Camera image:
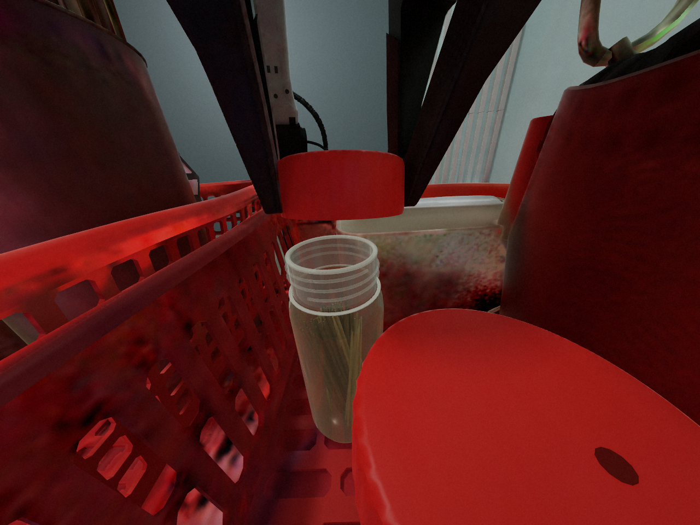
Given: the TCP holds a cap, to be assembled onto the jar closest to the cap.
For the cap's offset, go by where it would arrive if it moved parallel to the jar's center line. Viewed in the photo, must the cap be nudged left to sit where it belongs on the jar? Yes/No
Yes
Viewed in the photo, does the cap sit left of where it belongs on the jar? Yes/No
No
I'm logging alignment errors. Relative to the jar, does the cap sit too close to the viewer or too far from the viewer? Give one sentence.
It sits too far from the viewer.
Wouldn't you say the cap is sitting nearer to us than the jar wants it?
No
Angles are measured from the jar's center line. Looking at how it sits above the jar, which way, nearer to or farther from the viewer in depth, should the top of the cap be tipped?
Toward the viewer
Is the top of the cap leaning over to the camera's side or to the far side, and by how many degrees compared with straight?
To the far side, 8 degrees.
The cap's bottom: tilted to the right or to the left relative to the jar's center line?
left
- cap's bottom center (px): (342, 213)
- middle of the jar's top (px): (331, 249)
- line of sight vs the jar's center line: 68 degrees
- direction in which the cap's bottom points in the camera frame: [0.02, 0.95, 0.32]
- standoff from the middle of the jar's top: 12.7 mm
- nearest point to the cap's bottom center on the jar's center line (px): (328, 215)
